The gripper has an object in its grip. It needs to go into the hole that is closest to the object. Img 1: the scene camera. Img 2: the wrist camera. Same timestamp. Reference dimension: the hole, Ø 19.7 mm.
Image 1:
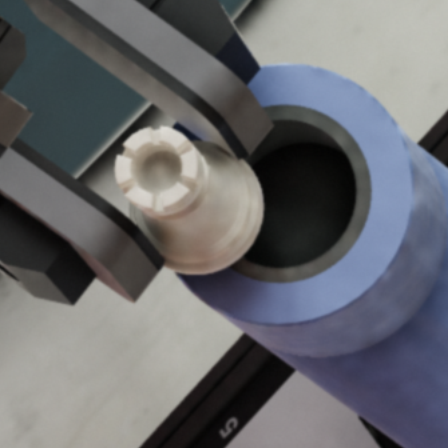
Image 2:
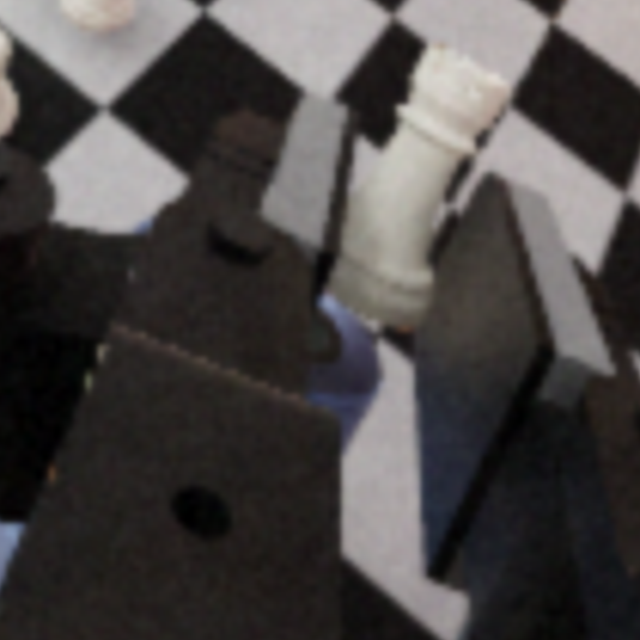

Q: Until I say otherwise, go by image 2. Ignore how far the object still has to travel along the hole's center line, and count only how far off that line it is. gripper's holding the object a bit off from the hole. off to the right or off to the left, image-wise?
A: to the right

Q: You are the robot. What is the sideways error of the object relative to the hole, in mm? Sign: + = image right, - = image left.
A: +9.1 mm

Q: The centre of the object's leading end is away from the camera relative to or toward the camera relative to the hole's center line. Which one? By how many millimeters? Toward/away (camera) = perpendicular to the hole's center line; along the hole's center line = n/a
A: 4.0 mm toward

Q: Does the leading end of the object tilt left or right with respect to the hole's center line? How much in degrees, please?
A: 1 degree right

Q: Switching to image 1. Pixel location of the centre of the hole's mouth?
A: [281, 193]

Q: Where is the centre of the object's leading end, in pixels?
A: [198, 209]

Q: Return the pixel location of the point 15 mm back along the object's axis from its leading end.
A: [177, 188]

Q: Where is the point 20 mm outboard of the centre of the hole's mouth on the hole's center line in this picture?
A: [254, 167]

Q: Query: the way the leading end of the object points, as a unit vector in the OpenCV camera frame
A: [0.16, 0.21, 0.96]

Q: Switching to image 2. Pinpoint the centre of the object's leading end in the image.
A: [354, 285]

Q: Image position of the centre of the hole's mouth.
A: [259, 298]

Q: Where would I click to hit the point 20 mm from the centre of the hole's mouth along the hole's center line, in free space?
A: [339, 153]

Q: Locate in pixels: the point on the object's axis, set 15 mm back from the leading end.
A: [415, 170]

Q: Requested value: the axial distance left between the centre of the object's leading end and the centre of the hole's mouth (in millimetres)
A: 8.8

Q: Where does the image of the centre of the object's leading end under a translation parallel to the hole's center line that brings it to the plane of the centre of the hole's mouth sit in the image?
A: [317, 352]

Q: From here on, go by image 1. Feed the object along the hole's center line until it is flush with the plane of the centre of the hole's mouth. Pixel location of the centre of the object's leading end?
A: [211, 220]
